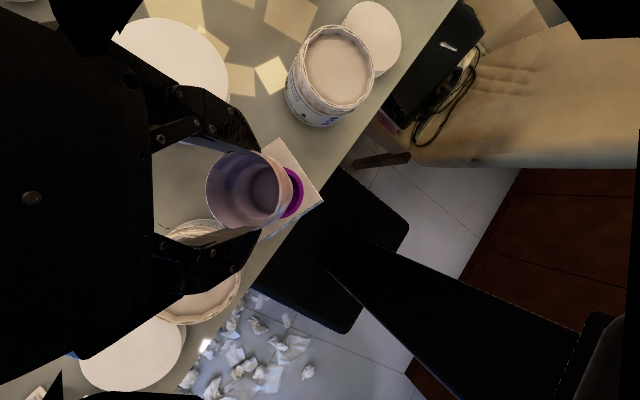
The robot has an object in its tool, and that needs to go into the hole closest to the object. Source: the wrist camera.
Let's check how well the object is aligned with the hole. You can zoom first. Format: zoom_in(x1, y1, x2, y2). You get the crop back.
zoom_in(210, 150, 310, 250)
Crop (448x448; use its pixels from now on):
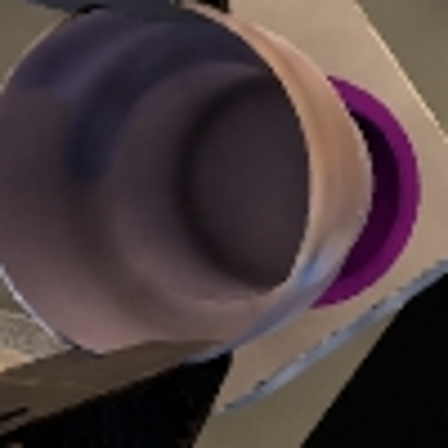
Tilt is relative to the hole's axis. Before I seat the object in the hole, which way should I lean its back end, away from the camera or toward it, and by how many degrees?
Toward the camera, by 5 degrees.
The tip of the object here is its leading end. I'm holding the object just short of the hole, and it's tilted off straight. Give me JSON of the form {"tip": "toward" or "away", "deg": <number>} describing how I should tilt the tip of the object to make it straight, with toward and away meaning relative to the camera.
{"tip": "away", "deg": 5}
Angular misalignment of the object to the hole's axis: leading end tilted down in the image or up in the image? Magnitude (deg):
8° up
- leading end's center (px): [276, 181]
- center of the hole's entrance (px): [302, 190]
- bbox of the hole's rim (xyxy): [206, 92, 400, 289]
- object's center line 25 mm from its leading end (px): [224, 182]
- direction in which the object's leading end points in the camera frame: [0.20, -0.05, 0.98]
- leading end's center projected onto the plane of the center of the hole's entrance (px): [301, 190]
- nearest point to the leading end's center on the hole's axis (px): [277, 181]
